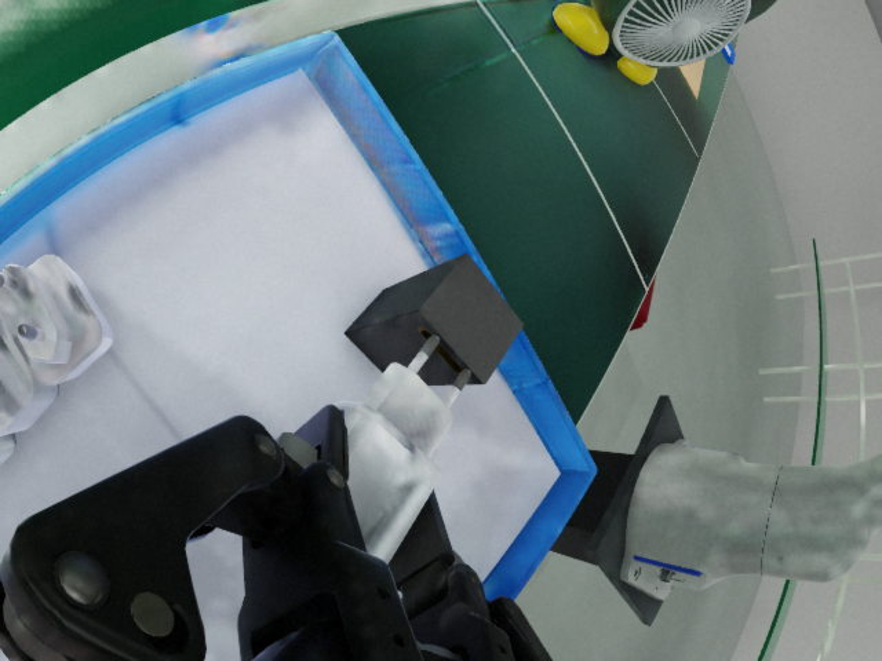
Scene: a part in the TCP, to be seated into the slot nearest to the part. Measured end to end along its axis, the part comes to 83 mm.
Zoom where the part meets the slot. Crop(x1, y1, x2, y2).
crop(270, 300, 520, 550)
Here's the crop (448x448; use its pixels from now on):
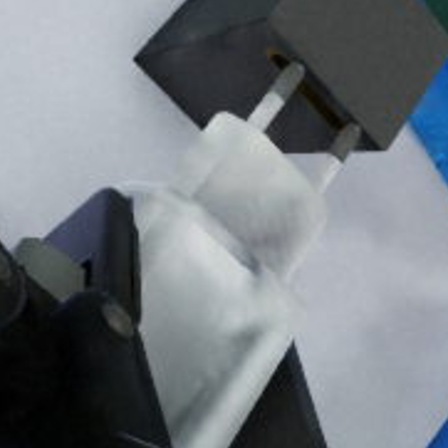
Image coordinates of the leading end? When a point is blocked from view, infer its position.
(329, 95)
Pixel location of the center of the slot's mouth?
(309, 93)
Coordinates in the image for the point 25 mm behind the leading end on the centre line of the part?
(262, 190)
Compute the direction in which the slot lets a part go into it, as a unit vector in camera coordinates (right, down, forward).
[0.54, -0.70, 0.47]
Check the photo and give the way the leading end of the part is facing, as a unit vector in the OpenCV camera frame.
[0.53, -0.70, 0.48]
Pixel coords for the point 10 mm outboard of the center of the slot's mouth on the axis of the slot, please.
(283, 128)
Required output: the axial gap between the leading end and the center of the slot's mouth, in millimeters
0.5
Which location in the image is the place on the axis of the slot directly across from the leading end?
(308, 95)
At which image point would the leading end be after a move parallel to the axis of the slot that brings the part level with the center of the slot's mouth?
(330, 94)
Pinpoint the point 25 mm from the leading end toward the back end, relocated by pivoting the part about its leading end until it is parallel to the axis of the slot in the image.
(260, 189)
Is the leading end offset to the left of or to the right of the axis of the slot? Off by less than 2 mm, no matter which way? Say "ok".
Right
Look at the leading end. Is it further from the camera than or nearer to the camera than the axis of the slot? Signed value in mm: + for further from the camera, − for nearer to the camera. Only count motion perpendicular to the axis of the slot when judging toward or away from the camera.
-5.7
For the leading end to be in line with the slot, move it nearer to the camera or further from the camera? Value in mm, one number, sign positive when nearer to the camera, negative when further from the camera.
-5.7
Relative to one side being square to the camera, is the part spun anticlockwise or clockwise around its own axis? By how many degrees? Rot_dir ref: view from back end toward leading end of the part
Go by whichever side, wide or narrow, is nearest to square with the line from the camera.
25° clockwise
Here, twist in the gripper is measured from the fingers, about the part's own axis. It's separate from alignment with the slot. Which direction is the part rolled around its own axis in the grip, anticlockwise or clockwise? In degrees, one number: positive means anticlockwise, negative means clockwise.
3
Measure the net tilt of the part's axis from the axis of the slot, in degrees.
1
